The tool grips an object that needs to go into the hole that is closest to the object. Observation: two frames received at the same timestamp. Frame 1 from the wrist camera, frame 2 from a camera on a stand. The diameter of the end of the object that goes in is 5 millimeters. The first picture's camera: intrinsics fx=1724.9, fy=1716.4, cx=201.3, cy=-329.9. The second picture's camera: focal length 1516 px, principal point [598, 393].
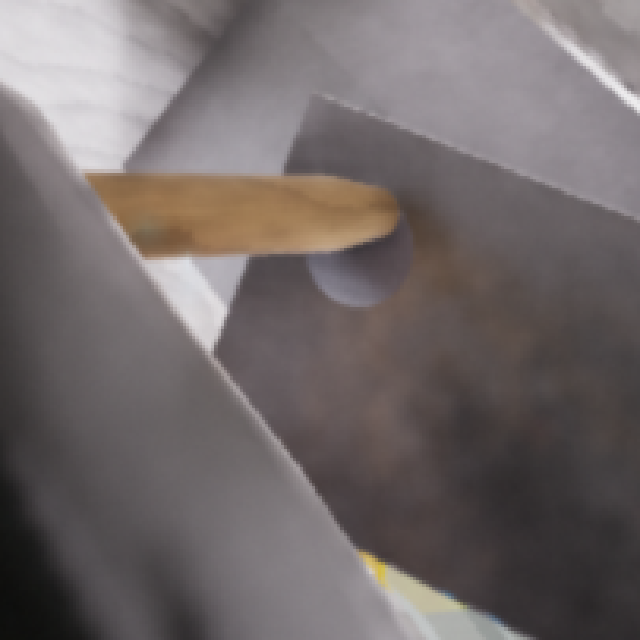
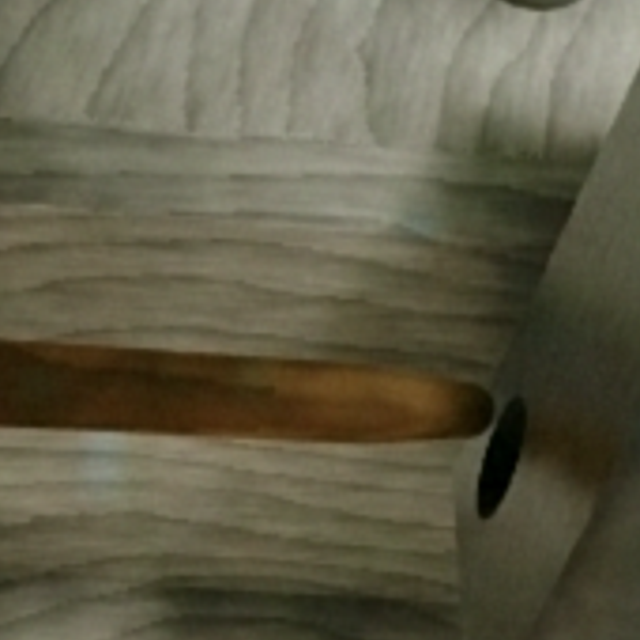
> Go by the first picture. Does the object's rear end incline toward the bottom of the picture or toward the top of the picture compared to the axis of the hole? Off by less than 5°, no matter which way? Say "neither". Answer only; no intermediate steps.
Down
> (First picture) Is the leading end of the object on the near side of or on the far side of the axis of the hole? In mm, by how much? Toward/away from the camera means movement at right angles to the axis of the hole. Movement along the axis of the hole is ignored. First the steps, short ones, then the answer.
The first picture: leading end at [385, 212], hole at [359, 247]
The second picture: leading end at [493, 411], hole at [501, 456]
Let g be the gap along the axis, d the offset away from the first picture's camera, and s the offset downward in the first picture
s ≈ -3.0 mm
In the first picture it looks -1.0 mm out along the axis: 0.3 g + 0.95 d + 0.04 s = -1.0
In the second picture it looks 1.3 mm out along the axis: 0.97 g + 0.13 d - 0.22 s = 1.3
Solving: g = 0.8 mm, d = -1.2 mm
Answer: 1.2 mm to the near side
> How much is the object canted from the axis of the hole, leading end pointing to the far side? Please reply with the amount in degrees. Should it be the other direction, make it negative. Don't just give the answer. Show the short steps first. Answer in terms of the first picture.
Leading end at [385, 212]
30 mm back along its center line: [146, 215]
If it were straight, that would be at [246, 146]
The difference has a component of 73.0 px to the far side
At about 15.91 px/mm, that's 73.0 / 15.91 = 4.6 mm
Its rear end leans asin(4.6 / 30) = 9° that way, so its leading end points to the near side
Answer: -9
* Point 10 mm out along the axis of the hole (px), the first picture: [317, 231]
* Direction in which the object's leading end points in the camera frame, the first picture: [0.55, 0.24, 0.80]
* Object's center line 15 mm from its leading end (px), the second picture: [257, 398]
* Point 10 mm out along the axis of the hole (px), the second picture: [348, 410]
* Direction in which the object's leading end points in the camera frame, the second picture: [0.92, 0.06, 0.39]
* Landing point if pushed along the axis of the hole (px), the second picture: [505, 415]
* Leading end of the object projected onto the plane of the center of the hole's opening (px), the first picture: [388, 213]
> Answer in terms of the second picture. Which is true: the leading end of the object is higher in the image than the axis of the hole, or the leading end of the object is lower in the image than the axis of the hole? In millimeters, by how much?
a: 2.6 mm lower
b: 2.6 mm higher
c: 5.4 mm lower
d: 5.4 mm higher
b
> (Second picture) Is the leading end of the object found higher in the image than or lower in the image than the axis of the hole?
Higher
